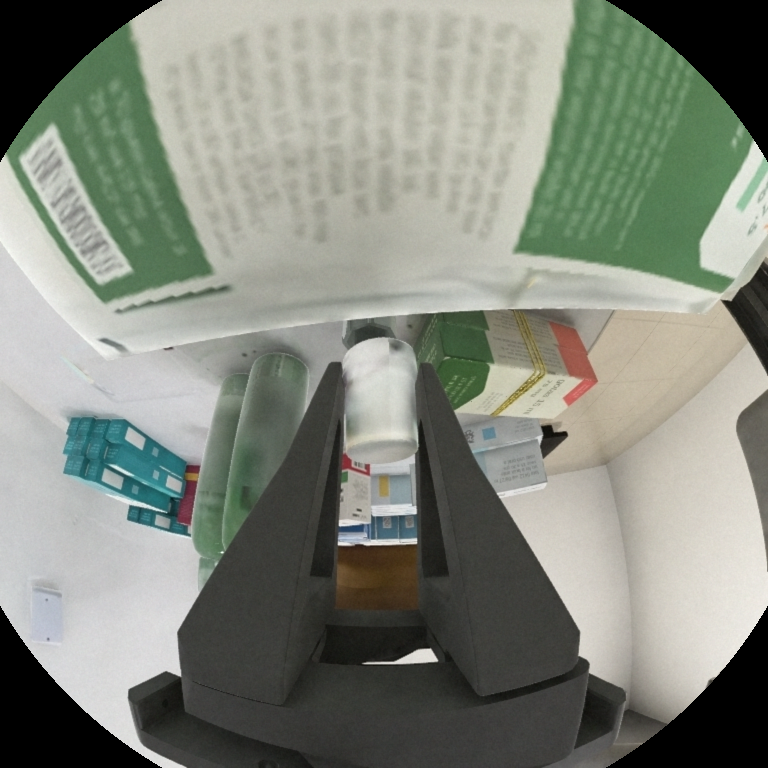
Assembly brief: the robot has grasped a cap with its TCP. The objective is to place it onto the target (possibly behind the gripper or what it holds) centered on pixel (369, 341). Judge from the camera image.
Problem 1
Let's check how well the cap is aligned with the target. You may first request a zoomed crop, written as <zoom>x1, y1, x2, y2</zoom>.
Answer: <zoom>240, 270, 460, 490</zoom>
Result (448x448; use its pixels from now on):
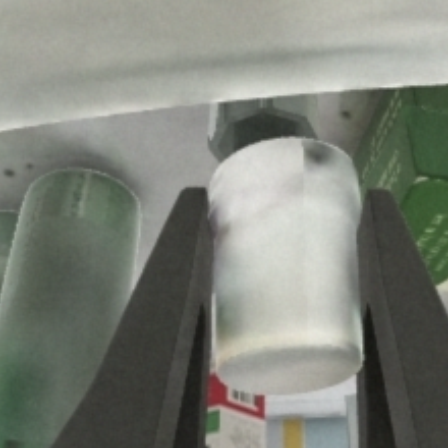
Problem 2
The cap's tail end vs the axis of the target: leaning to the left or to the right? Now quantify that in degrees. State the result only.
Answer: right, 0.3°
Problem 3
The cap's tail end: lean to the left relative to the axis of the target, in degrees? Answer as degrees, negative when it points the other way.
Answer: -0.3
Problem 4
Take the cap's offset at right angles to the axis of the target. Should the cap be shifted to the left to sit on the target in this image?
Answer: Yes
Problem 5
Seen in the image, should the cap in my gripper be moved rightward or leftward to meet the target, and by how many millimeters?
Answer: Leftward, 3 mm
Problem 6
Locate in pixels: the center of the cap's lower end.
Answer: (282, 182)
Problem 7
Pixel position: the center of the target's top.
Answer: (264, 146)
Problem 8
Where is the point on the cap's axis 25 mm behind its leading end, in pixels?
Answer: (287, 339)
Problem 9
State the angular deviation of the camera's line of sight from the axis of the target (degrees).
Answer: 48.4°
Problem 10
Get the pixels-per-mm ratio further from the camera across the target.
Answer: 4.3
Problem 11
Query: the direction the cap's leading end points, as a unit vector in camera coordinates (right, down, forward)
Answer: [-0.03, -0.83, 0.56]
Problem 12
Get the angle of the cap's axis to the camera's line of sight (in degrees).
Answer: 51.5°
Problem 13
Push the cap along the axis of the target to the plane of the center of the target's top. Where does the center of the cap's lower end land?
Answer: (281, 146)
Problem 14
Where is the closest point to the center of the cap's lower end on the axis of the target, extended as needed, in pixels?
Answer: (264, 182)
